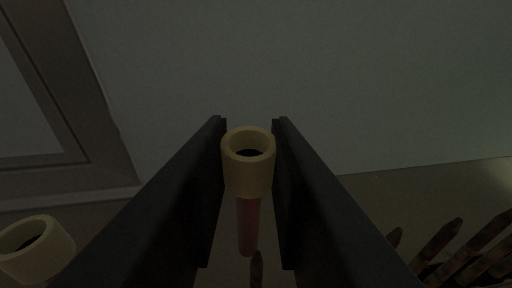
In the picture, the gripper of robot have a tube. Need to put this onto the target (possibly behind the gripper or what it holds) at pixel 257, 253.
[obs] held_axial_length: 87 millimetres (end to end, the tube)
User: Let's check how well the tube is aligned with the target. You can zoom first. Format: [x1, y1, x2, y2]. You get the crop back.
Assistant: [190, 188, 290, 288]
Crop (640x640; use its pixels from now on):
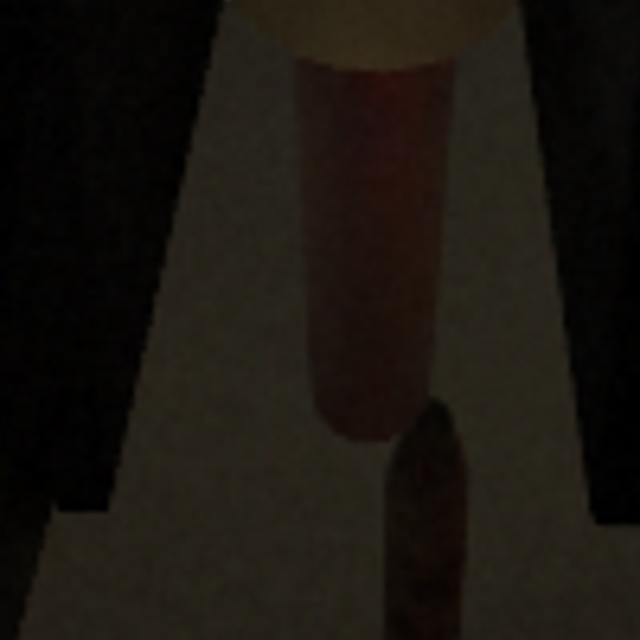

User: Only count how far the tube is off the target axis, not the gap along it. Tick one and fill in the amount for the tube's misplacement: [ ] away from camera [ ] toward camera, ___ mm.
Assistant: Away from camera, 3 mm

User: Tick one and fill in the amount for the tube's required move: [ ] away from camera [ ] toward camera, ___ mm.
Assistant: Toward camera, 3 mm

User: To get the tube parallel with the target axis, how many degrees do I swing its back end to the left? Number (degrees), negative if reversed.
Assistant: 1

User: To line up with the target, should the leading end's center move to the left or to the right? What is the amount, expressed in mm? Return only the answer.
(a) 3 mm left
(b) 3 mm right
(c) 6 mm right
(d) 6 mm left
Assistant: c

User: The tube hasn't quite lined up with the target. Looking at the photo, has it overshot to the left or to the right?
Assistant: It has overshot to the left.

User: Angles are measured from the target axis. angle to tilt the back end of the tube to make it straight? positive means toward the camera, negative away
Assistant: -5°

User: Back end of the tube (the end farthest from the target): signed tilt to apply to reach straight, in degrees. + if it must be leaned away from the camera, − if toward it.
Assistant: 5°

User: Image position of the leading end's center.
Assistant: (370, 379)

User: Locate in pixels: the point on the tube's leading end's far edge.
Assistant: (373, 318)

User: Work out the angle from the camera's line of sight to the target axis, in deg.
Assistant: 28

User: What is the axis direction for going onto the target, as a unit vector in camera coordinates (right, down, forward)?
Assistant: [-0.02, 0.83, 0.56]

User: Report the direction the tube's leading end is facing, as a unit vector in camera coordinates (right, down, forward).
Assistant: [-0.03, 0.77, 0.63]

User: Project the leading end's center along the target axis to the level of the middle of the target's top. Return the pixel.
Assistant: (370, 382)

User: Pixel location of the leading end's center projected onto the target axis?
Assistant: (430, 414)
